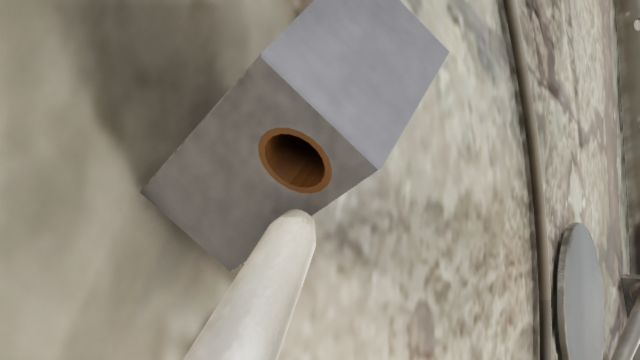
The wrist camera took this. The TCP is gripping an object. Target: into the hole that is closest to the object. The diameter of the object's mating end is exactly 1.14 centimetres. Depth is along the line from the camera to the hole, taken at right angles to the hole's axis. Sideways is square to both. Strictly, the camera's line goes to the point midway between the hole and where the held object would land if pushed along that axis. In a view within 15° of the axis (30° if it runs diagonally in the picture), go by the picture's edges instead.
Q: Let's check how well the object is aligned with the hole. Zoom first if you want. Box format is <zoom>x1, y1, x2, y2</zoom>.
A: <zoom>130, 80, 410, 360</zoom>
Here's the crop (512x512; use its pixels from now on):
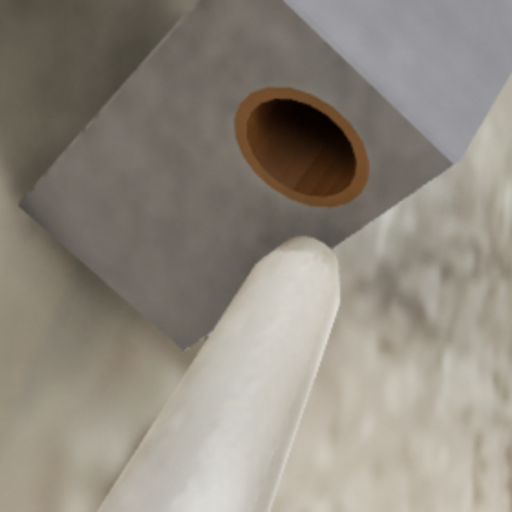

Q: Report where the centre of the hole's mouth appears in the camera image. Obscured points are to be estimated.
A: (300, 149)

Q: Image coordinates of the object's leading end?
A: (310, 257)

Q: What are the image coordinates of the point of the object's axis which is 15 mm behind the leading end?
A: (262, 356)

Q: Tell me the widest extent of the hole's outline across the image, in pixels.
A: 123

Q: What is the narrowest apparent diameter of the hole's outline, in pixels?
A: 82

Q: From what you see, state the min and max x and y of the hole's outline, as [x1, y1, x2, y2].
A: [246, 99, 355, 196]

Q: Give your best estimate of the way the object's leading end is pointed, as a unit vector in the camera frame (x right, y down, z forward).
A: [0.27, -0.56, 0.78]

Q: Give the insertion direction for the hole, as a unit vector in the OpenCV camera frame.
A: [0.41, -0.61, 0.68]

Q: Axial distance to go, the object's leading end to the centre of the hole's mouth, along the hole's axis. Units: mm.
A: 4.8 mm

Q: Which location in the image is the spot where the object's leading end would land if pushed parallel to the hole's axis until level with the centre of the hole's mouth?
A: (330, 227)

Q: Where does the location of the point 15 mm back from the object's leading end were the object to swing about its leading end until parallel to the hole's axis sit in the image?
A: (241, 361)

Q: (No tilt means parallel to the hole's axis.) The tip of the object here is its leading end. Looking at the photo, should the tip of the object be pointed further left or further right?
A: It should be pointed further right.

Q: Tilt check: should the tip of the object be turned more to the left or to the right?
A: right

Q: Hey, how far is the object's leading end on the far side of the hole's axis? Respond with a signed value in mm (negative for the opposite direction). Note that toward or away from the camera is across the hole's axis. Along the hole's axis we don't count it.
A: 7.2

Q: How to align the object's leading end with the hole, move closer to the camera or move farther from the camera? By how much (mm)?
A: 7.2 mm closer

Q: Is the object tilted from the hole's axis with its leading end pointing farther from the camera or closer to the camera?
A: Farther

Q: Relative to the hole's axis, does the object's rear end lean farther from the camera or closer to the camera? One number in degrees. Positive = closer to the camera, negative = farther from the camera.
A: 9

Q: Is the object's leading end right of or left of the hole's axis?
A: Right
